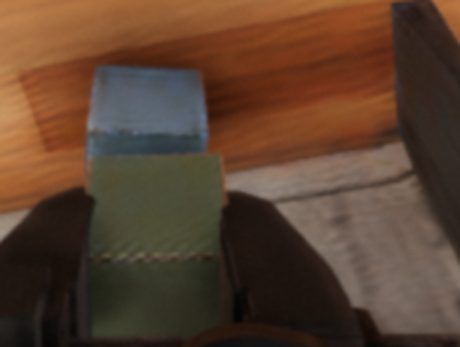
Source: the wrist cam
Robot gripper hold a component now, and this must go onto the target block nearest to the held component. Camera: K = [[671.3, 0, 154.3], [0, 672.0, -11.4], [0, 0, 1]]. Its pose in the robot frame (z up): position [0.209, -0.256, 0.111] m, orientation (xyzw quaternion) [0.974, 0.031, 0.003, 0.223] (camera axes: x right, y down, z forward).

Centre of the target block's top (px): (144, 180)
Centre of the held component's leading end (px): (158, 203)
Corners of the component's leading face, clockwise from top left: (89, 154), (222, 150), (223, 248), (100, 251)
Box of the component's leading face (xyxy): [89, 150, 223, 251]
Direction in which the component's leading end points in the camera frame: [0.02, -0.43, 0.90]
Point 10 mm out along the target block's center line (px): (143, 209)
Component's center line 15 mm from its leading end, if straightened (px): (158, 254)
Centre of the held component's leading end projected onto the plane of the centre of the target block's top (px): (158, 174)
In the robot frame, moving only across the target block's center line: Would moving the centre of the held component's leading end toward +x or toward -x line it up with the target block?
-x
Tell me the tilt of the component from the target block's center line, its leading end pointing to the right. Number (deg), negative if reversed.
0
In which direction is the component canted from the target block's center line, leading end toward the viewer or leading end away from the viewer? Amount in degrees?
0°
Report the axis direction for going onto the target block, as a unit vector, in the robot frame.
[0.00, 0.00, -1.00]
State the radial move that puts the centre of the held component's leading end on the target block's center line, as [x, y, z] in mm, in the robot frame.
[-3.5, -2.3, 0.0]
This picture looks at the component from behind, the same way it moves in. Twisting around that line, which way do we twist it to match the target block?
Clockwise.
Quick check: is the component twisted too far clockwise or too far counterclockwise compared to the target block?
counterclockwise
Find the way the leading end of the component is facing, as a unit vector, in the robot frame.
[0.01, 0.00, -1.00]
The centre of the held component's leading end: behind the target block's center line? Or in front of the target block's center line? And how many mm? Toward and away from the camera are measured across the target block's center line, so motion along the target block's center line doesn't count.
In front, 2.1 mm
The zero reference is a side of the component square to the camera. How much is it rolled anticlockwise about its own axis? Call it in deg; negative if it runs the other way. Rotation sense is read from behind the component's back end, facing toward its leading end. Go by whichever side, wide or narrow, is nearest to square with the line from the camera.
4
